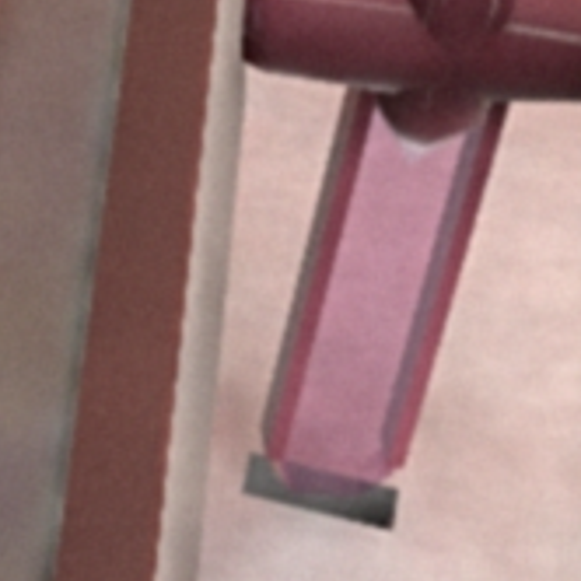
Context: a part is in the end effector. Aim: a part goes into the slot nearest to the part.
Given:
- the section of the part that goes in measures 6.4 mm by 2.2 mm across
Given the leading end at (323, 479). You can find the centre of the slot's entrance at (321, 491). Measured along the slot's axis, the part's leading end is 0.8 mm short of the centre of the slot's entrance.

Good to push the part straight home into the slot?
Not yet. Roll the part 14 degrees clockwise, as seen from its back end. Then push it straight in.

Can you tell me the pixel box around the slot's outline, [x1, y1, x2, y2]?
[241, 451, 399, 531]

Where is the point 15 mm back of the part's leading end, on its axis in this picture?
(391, 228)

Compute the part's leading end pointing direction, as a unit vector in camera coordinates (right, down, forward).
[-0.18, 0.79, 0.59]

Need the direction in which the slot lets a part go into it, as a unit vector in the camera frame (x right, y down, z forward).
[-0.19, 0.79, 0.59]

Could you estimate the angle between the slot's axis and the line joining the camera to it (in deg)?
48

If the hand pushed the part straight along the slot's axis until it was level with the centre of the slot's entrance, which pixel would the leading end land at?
(319, 492)

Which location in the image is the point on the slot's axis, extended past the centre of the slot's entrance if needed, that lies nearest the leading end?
(324, 478)
